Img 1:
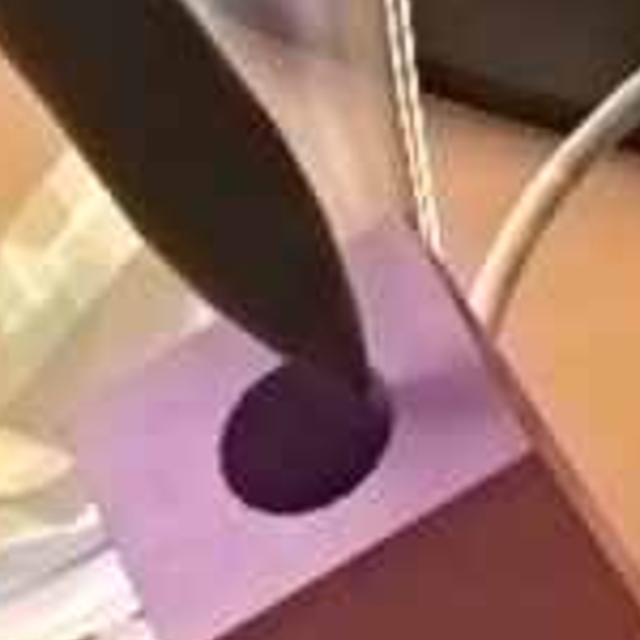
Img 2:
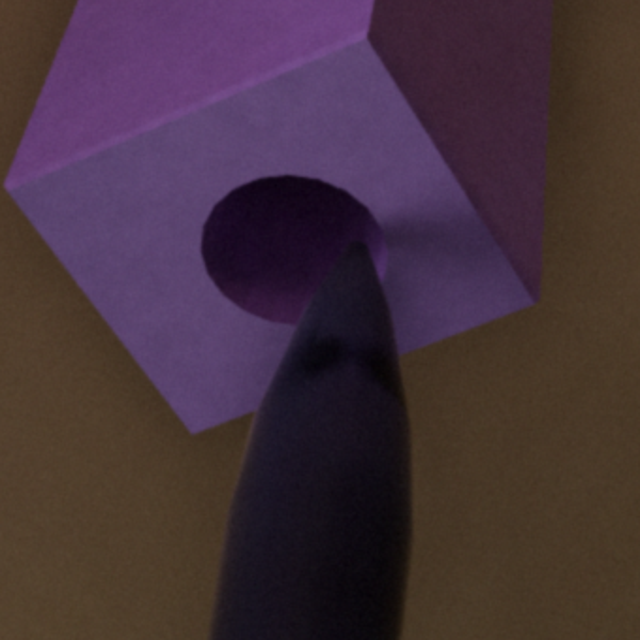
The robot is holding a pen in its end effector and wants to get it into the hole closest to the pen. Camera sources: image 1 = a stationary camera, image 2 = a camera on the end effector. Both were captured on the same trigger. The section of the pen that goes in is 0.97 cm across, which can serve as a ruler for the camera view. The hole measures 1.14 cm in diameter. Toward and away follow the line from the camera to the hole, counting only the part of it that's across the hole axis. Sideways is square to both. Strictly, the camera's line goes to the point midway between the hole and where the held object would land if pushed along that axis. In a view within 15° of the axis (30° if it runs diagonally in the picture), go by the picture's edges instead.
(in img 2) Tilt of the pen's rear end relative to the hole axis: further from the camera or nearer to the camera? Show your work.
If it were straight, the pen would be seen about 38° from end-on
It's seen about 40° from end-on
Its rear end leans 40 - 38 = 2° further from the camera, so its leading end points nearer to the camera
Final answer: further

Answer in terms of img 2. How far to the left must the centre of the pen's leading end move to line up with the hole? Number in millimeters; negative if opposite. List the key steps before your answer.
Leading end at (357, 249), hole at (294, 252)
Gap along the axis ≈ 1.7 mm
Pushed straight in, it lands at (360, 233)
Its miss has a component of 61.4 px to the right
Scale that way ≈ 16.44 px/mm
Offset = 61.4 / 16.44 = 3.7 mm
Final answer: 3.7

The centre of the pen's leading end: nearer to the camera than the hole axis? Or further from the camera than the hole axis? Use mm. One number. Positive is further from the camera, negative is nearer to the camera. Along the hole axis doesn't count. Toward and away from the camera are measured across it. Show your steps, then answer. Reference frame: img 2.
Img 2: leading end at (357, 249), hole at (294, 252)
Img 1: leading end at (360, 386), hole at (306, 433)
Let g be the gap along the axis, d the offset away from img 2's camera, and s the offset to the right in img 2
s ≈ 3.7 mm
In img 2 it looks -0.8 mm out along the axis: 0.61 g + 0.79 d - 0.02 s = -0.8
In img 1 it looks 0.3 mm out along the axis: 0.65 g - 0.54 d - 0.54 s = 0.3
Solving: g = 1.7 mm, d = -2.2 mm
Final answer: -2.2

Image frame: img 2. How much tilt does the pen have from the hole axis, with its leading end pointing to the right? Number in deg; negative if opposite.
-1
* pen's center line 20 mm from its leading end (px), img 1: (228, 208)
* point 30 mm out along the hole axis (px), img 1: (93, 143)
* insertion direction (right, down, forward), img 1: [0.38, 0.43, 0.82]
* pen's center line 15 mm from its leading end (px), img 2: (333, 426)
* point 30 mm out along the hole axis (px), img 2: (220, 619)
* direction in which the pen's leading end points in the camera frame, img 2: [0.03, -0.56, 0.83]
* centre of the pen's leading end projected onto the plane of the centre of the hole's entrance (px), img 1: (371, 401)
